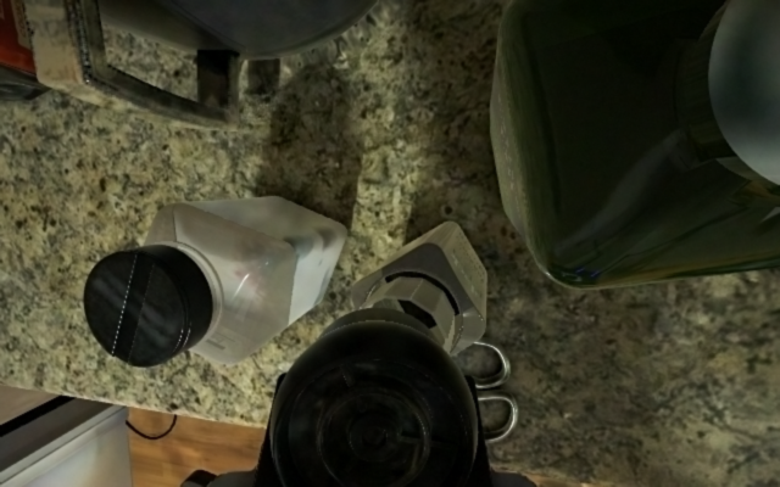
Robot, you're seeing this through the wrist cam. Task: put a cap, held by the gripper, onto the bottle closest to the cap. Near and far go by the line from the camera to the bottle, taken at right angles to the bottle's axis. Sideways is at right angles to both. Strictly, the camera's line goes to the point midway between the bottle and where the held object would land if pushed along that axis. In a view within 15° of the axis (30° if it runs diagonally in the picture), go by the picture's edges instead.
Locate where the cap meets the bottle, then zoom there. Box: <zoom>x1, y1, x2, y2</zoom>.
<zoom>260, 247, 500, 487</zoom>
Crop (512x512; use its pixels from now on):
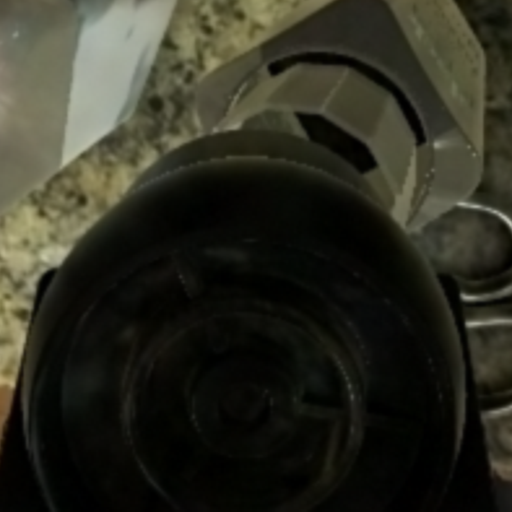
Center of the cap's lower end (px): (251, 276)
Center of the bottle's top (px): (291, 210)
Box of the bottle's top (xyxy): [186, 102, 401, 314]
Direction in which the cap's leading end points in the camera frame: [0.00, -0.11, 0.99]
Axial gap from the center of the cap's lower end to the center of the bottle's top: 26.6 mm
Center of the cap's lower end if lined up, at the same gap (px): (253, 276)
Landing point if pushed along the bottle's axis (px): (289, 210)
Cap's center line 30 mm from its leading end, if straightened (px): (187, 390)

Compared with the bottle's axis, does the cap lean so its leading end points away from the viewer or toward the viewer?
Away

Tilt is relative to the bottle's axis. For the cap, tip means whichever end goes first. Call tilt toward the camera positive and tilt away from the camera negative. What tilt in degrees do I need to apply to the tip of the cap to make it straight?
+8°

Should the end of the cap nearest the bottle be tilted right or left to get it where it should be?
right

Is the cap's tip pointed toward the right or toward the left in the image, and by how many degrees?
Toward the left, 11°
